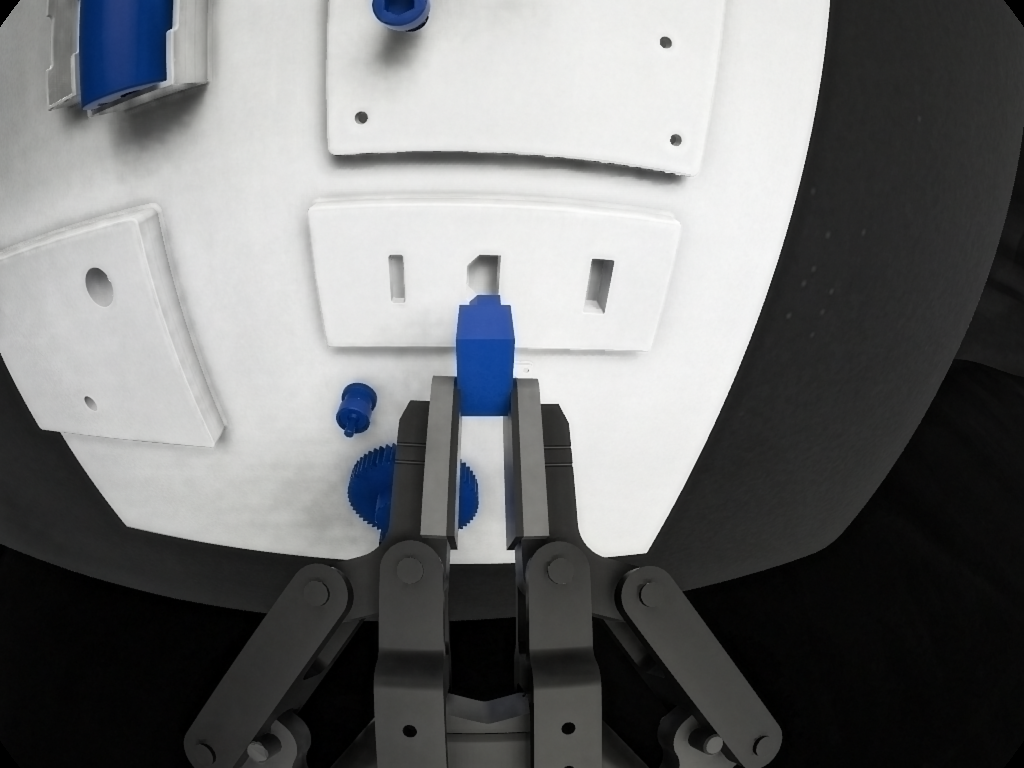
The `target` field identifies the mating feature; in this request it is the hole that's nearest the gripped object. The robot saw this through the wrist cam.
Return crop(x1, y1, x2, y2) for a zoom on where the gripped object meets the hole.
crop(400, 230, 600, 430)
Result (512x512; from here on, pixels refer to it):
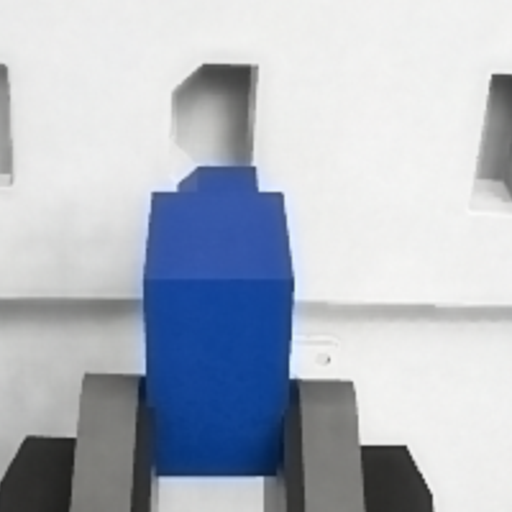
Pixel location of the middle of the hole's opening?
(212, 135)
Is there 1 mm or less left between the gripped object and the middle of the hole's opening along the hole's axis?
No
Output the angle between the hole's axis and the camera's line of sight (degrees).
24°
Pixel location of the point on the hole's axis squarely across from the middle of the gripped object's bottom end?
(216, 223)
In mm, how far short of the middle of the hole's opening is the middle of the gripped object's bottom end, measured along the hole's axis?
23 mm
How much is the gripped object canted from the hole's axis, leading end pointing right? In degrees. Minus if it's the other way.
1
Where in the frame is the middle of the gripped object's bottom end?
(216, 236)
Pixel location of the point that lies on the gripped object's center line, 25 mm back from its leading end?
(217, 376)
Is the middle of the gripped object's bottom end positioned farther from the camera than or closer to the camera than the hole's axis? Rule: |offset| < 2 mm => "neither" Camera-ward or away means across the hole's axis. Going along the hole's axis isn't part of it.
neither
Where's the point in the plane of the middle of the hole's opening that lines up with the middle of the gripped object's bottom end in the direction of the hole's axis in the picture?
(212, 147)
